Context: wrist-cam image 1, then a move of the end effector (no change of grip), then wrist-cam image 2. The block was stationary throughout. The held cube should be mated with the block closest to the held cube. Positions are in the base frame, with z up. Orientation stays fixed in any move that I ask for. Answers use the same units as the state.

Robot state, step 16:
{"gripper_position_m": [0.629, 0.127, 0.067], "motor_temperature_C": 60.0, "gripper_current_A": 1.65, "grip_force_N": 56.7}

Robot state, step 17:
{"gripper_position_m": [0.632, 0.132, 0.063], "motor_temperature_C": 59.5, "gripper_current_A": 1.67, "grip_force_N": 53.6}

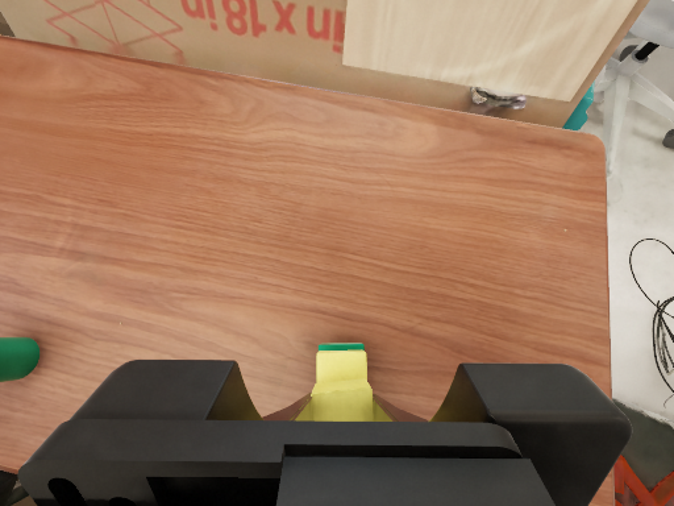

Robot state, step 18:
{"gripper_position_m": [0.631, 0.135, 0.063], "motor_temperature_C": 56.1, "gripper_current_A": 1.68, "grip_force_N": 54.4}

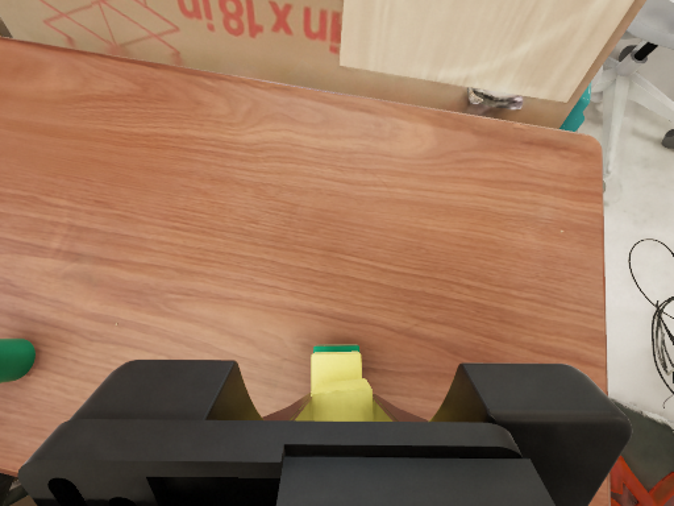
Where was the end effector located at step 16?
[0.629, 0.127, 0.067]
